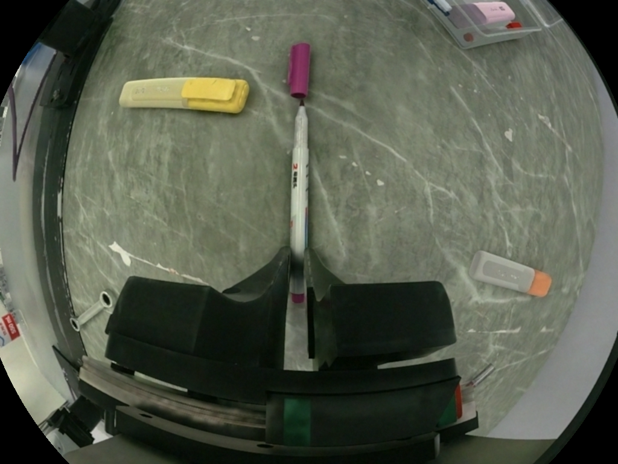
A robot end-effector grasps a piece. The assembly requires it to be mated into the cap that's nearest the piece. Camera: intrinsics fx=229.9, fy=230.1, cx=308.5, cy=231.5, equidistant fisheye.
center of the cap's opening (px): (298, 95)
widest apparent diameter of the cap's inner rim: 14 px
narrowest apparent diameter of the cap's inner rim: 5 px
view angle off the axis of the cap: 67 degrees
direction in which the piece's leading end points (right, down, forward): [0.02, -0.99, -0.12]
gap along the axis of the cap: 1 mm
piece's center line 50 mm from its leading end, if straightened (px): (298, 172)
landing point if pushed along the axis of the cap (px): (302, 98)
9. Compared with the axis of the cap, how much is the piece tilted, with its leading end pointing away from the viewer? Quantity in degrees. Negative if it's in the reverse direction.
4
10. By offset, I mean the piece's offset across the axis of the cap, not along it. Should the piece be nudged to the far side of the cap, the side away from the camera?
No
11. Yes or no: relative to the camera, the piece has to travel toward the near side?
Yes
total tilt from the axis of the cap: 4 degrees
